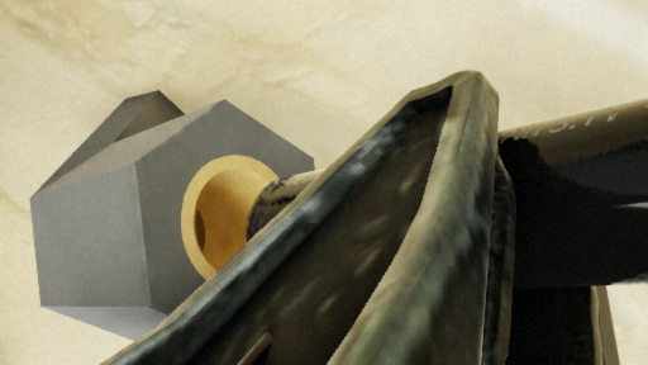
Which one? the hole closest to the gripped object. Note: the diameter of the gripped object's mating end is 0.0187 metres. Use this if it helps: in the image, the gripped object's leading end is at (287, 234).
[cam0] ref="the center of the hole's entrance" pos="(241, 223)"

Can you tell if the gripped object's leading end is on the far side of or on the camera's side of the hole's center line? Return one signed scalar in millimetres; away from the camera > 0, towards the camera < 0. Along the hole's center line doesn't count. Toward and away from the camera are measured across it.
-2.6

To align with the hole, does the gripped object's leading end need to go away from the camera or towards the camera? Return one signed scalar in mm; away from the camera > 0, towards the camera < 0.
+2.6

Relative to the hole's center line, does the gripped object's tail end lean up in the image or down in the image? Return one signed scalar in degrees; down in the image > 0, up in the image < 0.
+1

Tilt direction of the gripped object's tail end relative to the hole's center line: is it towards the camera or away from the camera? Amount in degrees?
1° towards
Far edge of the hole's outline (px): (284, 217)
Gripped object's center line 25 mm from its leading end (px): (404, 222)
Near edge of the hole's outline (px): (193, 229)
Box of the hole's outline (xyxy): [193, 168, 284, 278]
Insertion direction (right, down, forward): [-0.67, 0.13, 0.73]
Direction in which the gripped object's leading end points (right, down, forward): [-0.66, 0.12, 0.74]

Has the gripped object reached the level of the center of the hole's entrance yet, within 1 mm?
No
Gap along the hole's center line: 15.7 mm
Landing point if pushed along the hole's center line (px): (232, 241)
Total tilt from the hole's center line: 1°
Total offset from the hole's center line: 4.0 mm
